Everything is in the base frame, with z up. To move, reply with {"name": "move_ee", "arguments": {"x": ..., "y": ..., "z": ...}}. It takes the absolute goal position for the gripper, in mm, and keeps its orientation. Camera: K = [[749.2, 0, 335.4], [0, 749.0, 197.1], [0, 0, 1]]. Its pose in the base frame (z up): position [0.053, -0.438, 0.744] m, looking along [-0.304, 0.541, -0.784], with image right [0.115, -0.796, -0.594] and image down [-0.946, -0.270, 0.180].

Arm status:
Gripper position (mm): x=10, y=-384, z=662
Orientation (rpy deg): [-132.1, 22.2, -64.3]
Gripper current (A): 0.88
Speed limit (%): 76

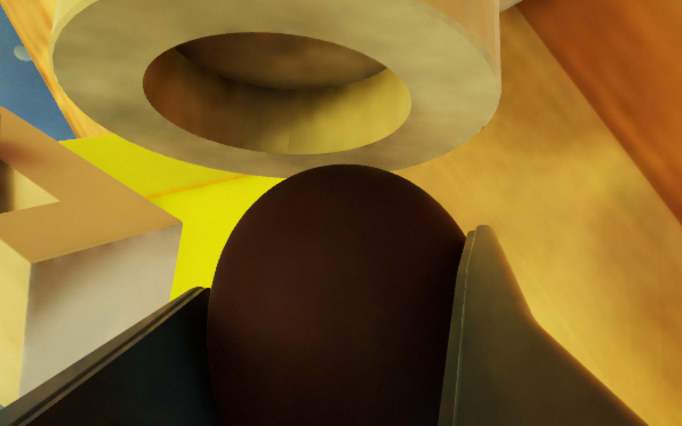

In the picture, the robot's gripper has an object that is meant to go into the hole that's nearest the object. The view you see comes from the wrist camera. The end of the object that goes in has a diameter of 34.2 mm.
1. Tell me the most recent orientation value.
[-132.1, 22.2, -64.3]
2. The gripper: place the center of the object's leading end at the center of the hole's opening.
{"name": "move_ee", "arguments": {"x": 18, "y": -378, "z": 666}}
